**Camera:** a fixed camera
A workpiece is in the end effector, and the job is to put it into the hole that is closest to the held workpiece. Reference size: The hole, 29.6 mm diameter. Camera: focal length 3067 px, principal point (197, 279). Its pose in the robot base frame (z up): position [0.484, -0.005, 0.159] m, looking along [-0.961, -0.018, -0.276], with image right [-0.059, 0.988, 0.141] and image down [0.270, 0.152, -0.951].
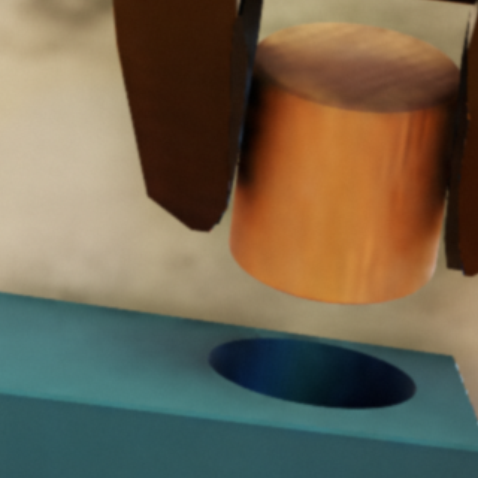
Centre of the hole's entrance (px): (312, 372)
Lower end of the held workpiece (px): (331, 256)
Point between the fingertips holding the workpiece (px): (339, 203)
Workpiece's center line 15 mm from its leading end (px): (345, 158)
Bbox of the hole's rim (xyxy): [208, 338, 415, 408]
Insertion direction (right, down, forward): [-0.14, 0.95, 0.28]
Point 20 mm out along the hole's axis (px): (334, 236)
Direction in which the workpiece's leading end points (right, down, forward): [-0.10, 0.88, 0.47]
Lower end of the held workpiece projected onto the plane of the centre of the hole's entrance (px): (311, 378)
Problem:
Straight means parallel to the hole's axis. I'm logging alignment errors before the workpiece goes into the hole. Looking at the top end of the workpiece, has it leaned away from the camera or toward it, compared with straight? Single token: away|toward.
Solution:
toward
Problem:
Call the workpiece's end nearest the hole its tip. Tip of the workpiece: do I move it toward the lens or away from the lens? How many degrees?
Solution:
Toward the lens, 12°
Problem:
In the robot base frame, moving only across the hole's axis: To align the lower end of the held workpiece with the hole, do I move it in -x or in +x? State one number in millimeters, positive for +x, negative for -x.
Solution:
-2.9
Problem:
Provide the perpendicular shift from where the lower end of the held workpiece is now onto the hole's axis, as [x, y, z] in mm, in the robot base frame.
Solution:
[-2.9, 0.0, 0.0]
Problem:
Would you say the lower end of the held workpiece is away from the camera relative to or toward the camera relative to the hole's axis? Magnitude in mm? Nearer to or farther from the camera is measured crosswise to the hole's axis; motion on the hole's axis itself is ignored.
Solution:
Toward, 2.9 mm
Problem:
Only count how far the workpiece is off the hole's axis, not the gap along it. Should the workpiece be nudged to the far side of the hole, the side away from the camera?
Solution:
Yes
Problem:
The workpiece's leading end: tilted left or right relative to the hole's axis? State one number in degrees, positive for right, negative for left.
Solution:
1
